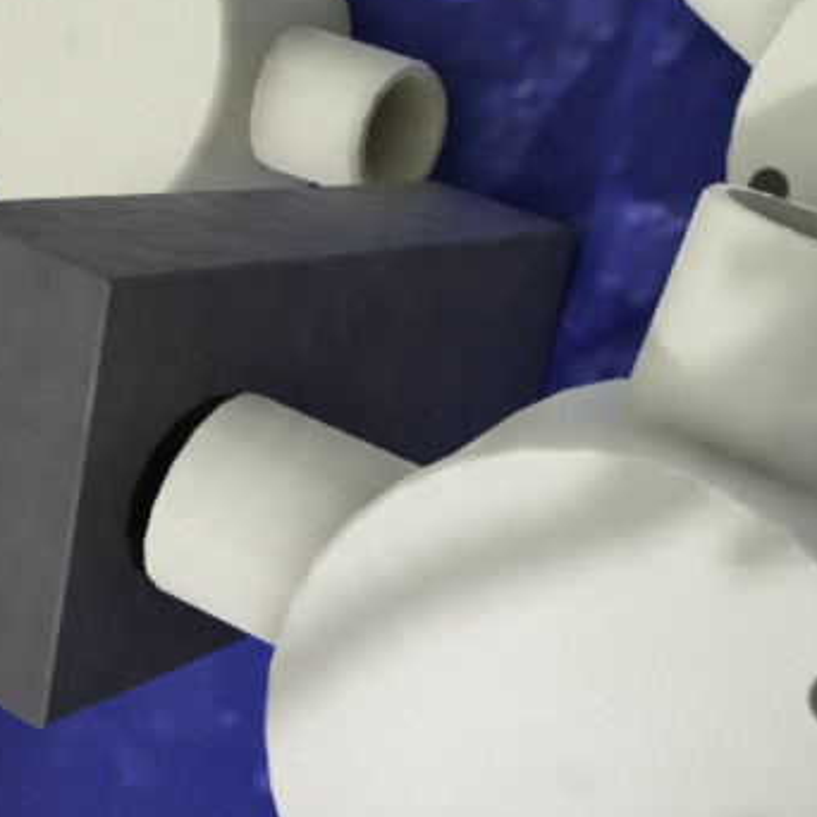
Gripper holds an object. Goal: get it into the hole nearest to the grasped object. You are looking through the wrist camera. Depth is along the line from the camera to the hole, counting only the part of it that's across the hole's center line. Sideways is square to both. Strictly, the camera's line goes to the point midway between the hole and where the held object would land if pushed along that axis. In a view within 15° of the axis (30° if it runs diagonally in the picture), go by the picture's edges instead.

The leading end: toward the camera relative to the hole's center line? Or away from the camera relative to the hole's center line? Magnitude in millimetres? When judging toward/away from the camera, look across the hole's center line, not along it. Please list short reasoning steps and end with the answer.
Leading end at (207, 488), hole at (207, 490)
Gap along the axis ≈ 4.8 mm
Pushed straight in, it lands at (176, 473)
Its miss has a component of 35.1 px toward the camera
Scale that way ≈ 5.1 px/mm
Offset = 35.1 / 5.1 = 6.9 mm
Final answer: Toward, 6.9 mm
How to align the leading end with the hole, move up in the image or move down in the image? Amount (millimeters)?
Down, 0.2 mm
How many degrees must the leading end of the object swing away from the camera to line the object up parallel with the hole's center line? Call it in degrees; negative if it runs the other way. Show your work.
If it were straight, the object would be seen about 54° from end-on
It's seen about 68° from end-on
Its tail end leans 68 - 54 = 14° away from the camera, so its leading end points toward the camera
Final answer: 14
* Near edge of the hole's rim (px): (146, 460)
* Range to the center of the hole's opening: 18.3 cm
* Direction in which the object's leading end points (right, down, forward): [-0.90, -0.39, 0.19]
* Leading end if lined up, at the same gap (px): (237, 504)
